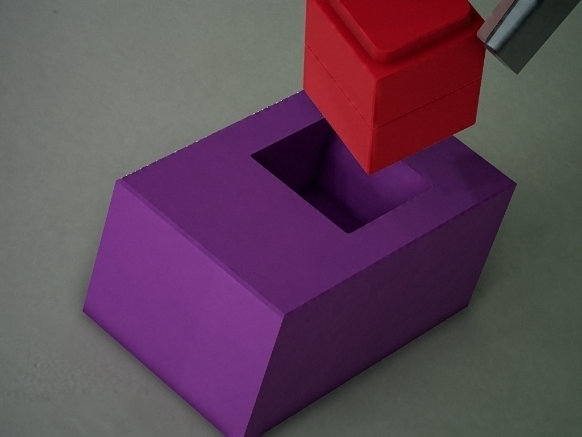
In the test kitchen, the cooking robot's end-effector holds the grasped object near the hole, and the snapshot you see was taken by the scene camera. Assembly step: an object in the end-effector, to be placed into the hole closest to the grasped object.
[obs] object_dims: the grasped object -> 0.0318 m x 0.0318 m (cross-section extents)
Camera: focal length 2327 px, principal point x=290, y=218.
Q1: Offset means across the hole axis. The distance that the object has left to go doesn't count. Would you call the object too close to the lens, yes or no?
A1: Yes

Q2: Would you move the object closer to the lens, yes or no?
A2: No

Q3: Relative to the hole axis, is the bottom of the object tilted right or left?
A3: Right

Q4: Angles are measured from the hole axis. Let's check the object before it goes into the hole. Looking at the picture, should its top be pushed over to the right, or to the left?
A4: Right

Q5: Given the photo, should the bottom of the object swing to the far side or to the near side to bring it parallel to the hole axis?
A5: Near side

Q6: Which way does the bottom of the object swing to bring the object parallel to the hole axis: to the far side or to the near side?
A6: Near side

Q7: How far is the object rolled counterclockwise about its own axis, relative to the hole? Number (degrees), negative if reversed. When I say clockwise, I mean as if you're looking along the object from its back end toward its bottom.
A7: -14

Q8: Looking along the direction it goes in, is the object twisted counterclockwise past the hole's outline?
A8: No.
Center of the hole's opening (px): x=342, y=170
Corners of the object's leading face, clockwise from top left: x=301, y=87, x=407, y=37, x=476, y=123, x=368, y=176
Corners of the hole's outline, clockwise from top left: x=249, y=155, x=337, y=111, x=434, y=186, x=348, y=234
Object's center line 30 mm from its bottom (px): x=395, y=30
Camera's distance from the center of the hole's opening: 60.3 cm
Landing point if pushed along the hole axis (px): x=361, y=184
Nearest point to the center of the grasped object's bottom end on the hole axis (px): x=369, y=91
